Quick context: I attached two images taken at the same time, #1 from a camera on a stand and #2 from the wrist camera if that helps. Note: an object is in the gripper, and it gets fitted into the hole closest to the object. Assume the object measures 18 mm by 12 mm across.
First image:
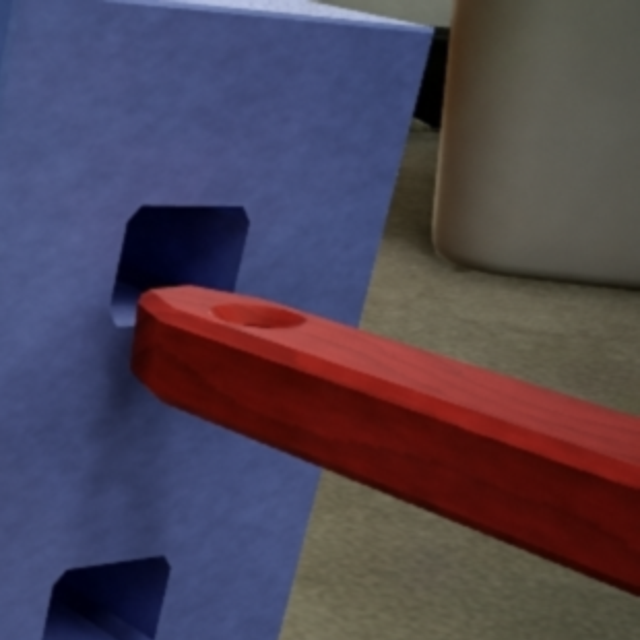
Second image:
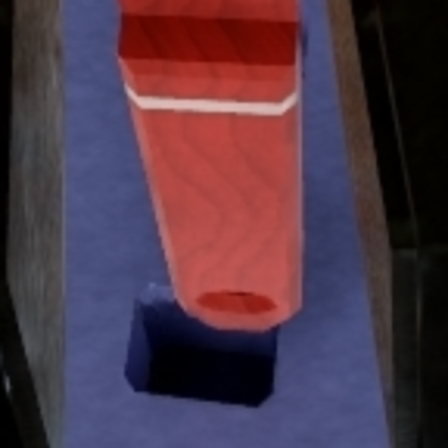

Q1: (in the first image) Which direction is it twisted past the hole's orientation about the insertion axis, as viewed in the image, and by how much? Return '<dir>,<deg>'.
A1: counterclockwise,3

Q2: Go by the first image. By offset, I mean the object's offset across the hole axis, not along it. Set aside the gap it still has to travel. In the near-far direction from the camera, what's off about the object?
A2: It's too near the camera.

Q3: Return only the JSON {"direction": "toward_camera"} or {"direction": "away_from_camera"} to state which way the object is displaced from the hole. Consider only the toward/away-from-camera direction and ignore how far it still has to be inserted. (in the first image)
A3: {"direction": "toward_camera"}

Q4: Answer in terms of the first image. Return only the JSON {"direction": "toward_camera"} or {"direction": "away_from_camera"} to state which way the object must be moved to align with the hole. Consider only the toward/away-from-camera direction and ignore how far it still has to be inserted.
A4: {"direction": "away_from_camera"}

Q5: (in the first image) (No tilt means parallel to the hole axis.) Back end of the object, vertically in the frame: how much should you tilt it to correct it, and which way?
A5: 3°, down

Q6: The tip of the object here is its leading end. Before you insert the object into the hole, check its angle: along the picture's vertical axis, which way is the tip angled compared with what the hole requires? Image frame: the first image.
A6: Down

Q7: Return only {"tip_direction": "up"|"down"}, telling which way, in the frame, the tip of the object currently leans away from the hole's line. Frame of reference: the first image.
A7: {"tip_direction": "down"}

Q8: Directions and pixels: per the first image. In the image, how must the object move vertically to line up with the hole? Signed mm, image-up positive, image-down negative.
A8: +8.8 mm

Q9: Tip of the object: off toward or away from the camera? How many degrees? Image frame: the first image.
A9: Away, 2°

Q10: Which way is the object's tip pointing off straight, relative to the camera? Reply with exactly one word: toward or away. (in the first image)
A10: away

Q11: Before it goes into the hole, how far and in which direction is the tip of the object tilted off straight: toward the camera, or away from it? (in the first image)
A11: 2° away from the camera
